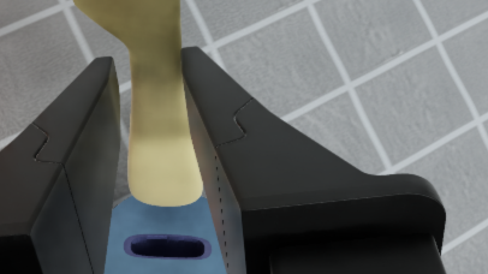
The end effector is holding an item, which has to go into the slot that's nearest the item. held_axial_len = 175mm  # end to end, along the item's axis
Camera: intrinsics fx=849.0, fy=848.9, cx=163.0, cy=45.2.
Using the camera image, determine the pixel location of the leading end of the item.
[167, 202]
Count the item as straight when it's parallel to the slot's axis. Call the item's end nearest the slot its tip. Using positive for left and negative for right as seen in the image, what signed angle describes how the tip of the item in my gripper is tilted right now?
-3°
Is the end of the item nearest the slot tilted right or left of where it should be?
right
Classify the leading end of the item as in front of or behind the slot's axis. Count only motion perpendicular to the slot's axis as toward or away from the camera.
behind
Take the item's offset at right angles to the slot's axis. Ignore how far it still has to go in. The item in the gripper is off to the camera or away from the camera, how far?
Away from the camera, 7 mm.
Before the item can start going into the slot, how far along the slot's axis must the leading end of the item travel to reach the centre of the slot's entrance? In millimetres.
14 mm
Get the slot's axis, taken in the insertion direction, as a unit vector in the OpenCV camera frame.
[-0.01, 0.72, 0.69]
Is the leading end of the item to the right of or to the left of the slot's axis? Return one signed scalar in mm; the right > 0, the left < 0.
0
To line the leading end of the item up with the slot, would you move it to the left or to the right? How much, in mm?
0 mm
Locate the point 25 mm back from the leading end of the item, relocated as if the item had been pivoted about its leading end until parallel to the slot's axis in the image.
[169, 151]
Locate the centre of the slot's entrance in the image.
[167, 246]
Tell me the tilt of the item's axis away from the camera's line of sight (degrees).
21
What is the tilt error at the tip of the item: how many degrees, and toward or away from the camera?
15° away from the camera
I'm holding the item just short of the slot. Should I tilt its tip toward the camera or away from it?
Toward the camera.
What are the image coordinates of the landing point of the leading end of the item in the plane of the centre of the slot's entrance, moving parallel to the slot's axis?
[166, 227]
